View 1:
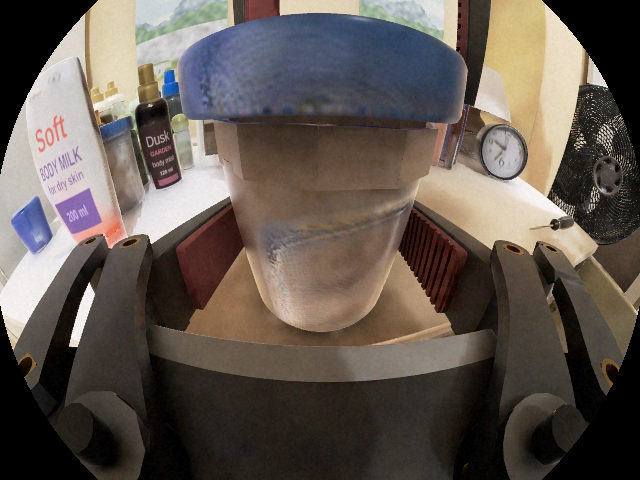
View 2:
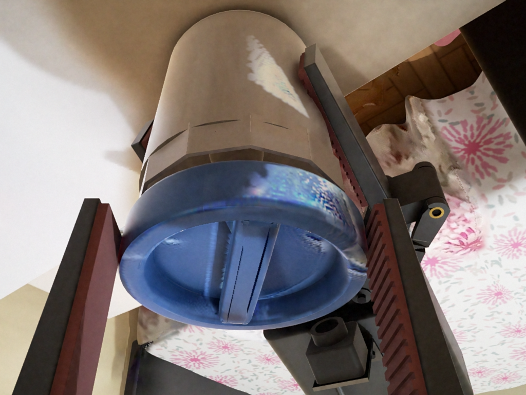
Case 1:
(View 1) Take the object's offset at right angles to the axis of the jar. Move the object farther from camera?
Yes

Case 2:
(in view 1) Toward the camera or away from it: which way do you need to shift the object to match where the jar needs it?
Away

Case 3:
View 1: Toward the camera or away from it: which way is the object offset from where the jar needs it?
Toward

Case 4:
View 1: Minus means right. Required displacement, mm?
-1.6 mm

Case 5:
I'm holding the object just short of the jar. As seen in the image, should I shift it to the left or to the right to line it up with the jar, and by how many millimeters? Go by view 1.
To the right, 1.6 mm
